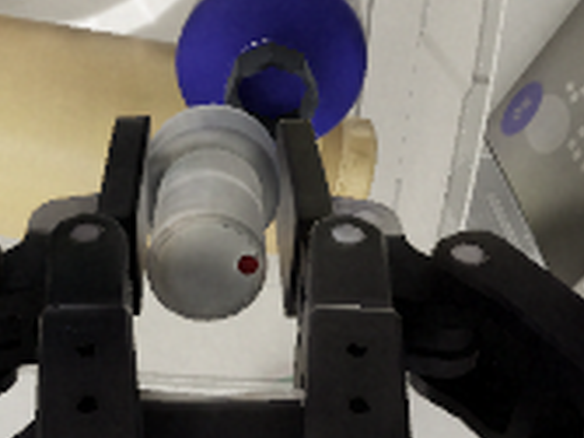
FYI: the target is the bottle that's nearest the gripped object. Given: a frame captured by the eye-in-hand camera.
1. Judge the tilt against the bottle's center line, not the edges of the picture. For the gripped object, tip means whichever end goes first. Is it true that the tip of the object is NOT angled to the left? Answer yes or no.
no

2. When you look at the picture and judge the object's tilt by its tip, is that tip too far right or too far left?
The tip is too far left.

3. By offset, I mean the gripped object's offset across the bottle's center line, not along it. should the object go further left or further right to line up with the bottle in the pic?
further right

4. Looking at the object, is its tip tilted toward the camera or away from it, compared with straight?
away
